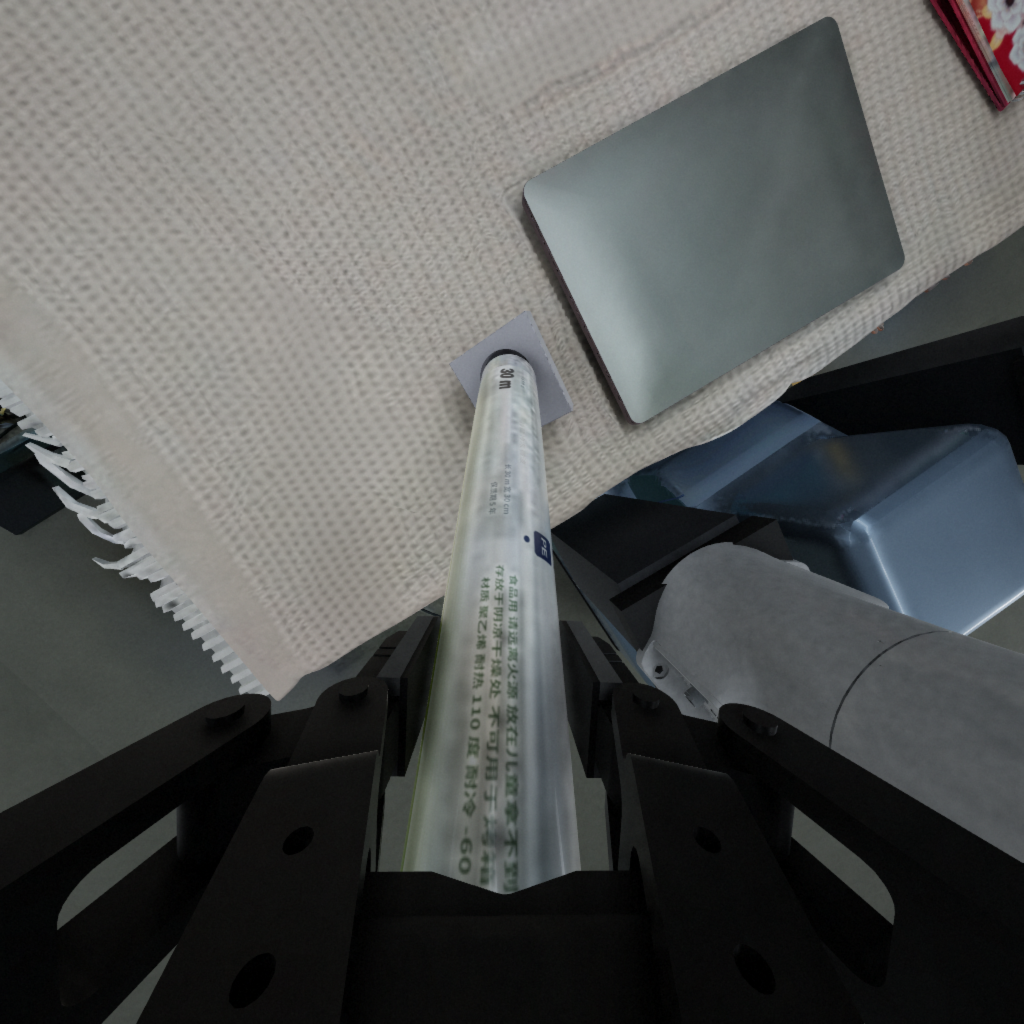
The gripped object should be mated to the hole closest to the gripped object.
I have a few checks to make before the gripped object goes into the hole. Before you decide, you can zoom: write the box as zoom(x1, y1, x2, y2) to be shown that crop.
zoom(400, 300, 600, 500)
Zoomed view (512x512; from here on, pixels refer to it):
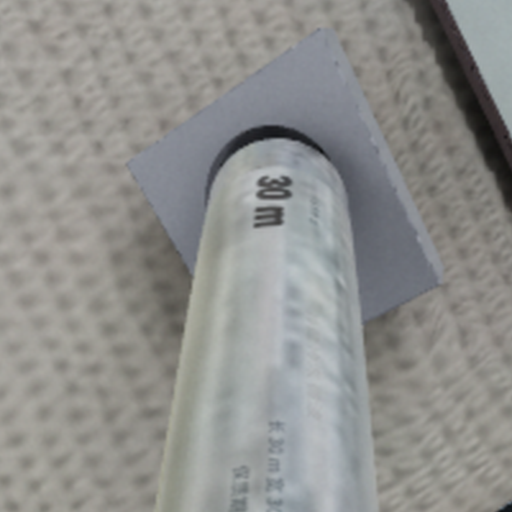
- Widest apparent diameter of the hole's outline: 150 px
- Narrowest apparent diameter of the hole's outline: 136 px
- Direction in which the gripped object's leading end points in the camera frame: [0.01, -0.75, 0.66]
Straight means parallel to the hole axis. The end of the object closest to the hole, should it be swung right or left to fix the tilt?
It should be swung right.
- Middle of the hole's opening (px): (272, 203)
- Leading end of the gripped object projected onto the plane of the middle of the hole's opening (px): (283, 204)
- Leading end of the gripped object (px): (278, 207)
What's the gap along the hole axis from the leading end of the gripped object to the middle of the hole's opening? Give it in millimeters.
Hard to tell from this far: about 0 to 16 mm. A closer look would help.
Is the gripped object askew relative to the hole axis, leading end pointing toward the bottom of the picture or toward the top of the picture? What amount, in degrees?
Up, 17 degrees
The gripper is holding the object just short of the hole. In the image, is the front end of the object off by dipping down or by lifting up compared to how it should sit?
up
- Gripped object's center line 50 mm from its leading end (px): (274, 312)
